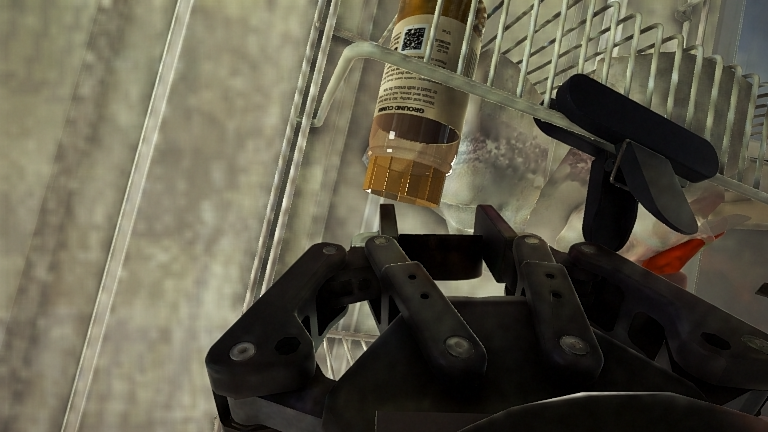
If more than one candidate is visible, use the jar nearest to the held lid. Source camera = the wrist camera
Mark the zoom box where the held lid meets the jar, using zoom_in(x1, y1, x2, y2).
zoom_in(290, 120, 530, 360)
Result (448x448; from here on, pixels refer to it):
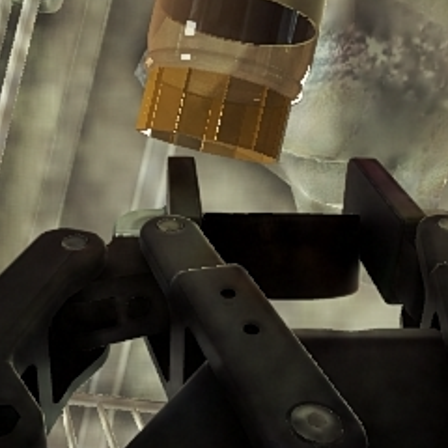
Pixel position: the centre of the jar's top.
[207, 147]
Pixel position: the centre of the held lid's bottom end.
[272, 213]
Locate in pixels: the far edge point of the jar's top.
[209, 154]
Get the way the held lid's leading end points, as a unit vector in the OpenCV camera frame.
[0.01, -1.00, 0.05]
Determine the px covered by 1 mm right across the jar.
3.8
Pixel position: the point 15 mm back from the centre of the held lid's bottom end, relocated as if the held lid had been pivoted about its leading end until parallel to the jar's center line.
[259, 269]
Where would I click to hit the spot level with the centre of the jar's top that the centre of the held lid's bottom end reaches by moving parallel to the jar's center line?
[283, 164]
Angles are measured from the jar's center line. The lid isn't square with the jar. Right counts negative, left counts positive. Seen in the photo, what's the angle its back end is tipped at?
-12°
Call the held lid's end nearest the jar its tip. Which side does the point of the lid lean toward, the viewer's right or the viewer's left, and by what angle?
The viewer's left, 12°
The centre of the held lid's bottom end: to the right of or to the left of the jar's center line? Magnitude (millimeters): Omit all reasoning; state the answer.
Right, 20 mm
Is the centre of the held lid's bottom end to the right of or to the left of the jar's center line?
Right
